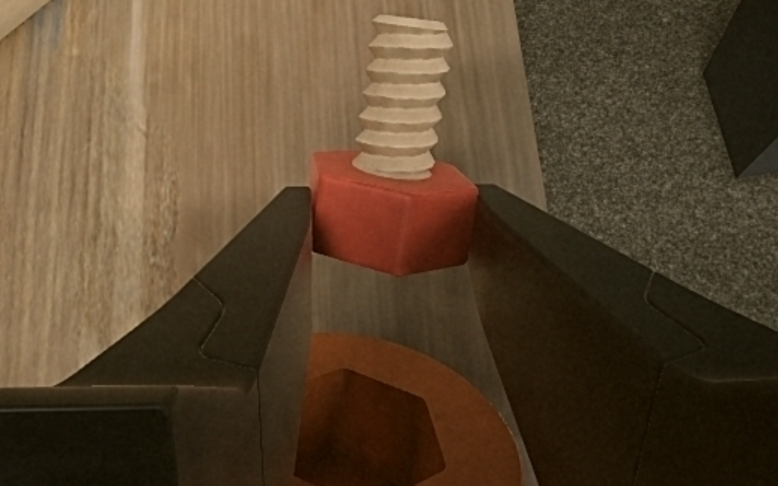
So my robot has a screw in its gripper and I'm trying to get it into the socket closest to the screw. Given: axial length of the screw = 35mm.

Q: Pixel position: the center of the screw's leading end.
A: (381, 242)
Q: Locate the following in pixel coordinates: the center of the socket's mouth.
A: (354, 429)
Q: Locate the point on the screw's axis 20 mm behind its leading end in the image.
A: (399, 119)
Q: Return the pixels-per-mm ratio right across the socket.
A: 5.9
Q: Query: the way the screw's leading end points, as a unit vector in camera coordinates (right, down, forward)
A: [-0.12, 0.97, 0.19]
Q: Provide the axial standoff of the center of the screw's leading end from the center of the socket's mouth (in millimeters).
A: 34.5
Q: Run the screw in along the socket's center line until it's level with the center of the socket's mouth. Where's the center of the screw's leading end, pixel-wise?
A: (354, 422)
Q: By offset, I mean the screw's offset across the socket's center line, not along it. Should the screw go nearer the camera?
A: Yes
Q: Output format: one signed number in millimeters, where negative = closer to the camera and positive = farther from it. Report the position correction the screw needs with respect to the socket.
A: -1.6
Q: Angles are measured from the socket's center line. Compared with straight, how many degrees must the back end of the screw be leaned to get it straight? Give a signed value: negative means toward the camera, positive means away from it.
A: -6.4°
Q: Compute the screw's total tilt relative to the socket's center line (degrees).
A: 6.4
